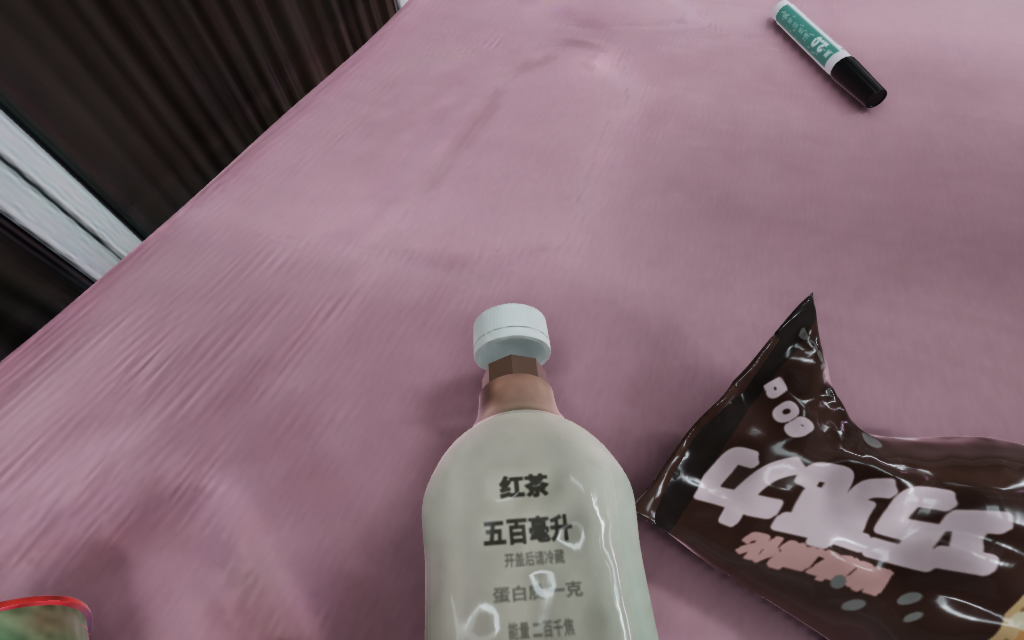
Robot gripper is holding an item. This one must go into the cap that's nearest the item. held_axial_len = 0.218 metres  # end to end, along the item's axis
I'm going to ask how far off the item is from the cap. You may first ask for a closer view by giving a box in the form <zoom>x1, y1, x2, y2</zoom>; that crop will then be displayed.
<zoom>340, 290, 660, 610</zoom>
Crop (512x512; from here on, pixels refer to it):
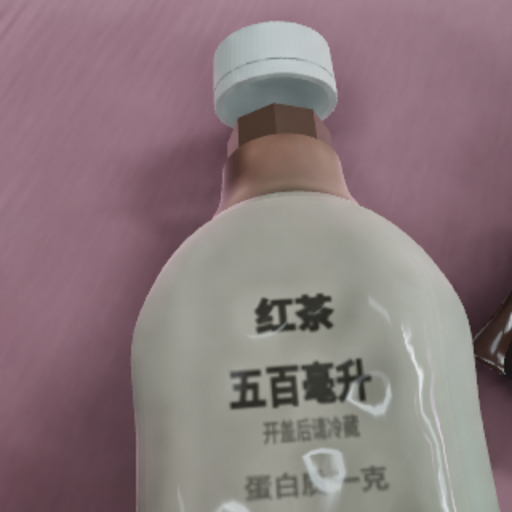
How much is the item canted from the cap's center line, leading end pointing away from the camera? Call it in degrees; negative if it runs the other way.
+14
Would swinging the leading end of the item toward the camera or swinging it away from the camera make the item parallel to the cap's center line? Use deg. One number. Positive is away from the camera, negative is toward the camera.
-14
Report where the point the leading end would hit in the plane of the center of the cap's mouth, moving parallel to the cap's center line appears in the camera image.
[276, 113]
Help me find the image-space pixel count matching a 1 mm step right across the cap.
4.0
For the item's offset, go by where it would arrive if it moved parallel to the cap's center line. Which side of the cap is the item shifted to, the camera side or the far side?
The far side, 4 mm.
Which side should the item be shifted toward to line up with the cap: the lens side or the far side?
the lens side
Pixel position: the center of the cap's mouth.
[276, 106]
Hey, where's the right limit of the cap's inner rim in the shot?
[330, 101]
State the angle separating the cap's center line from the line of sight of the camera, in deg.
60°
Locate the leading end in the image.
[278, 138]
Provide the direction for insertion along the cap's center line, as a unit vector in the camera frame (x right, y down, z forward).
[-0.08, -0.82, 0.57]
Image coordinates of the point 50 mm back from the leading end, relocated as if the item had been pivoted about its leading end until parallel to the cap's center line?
[298, 351]
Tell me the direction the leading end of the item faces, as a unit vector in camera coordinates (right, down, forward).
[-0.07, -0.66, 0.75]
